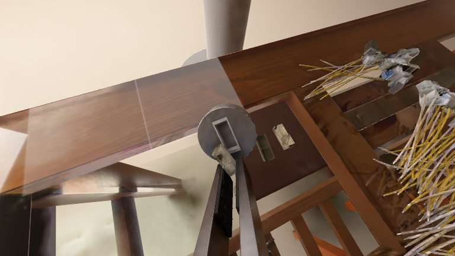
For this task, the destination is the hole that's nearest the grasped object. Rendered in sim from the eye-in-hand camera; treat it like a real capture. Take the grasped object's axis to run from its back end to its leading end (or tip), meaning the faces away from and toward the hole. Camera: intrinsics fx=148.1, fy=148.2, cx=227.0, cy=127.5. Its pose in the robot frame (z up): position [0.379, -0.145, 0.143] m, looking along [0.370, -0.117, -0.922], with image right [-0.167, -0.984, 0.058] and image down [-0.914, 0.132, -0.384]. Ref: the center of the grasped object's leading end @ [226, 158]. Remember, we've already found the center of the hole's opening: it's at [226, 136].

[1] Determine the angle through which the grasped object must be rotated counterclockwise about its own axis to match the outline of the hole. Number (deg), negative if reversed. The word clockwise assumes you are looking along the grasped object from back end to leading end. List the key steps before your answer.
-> Across its leading end, its midline runs from [216, 146] to [235, 169]
Matched to the hole, that would run from [220, 144] to [232, 171]
So it's rolled about 16° counterclockwise
Answer: -16
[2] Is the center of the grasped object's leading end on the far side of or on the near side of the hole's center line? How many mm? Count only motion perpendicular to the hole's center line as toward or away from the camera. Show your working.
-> Leading end at [226, 158], hole at [226, 136]
Gap along the axis ≈ 6.5 mm
Pushed straight in, it lands at [226, 154]
Its miss has a component of 17.9 px to the far side
Scale that way ≈ 0.97 px/mm
Offset = 17.9 / 0.97 = 18.5 mm
Answer: 18.5 mm to the far side
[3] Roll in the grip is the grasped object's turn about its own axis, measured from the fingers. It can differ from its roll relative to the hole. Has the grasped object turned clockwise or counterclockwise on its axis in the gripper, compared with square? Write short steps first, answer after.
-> Across its leading end, its midline runs from [216, 146] to [235, 169]
Square in the fingers, that would run from [220, 144] to [231, 171]
So it's rolled about 16° counterclockwise
Answer: counterclockwise
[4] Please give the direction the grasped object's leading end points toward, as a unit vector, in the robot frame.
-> [0.56, -0.23, -0.80]
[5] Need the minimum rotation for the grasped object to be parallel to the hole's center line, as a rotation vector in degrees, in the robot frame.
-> [1, -5, 2]
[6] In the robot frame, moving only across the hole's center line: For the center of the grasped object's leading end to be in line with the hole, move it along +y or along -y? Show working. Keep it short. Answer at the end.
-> Move right ≈ -2.3 mm, along [-0.30, -0.95, 0.01]
Move to the far side ≈ -18.5 mm, along [-0.72, 0.21, -0.66]
y: -2.3 × -0.95 + -18.5 × 0.21 = -1.7 mm
Answer: -y
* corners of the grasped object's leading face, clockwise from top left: [212, 149], [221, 143], [240, 166], [231, 172]
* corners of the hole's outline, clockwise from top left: [214, 125], [226, 120], [238, 147], [227, 152]
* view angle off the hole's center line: 22 deg
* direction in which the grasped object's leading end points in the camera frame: [0.09, -0.23, 0.97]
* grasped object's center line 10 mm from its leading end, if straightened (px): [225, 164]
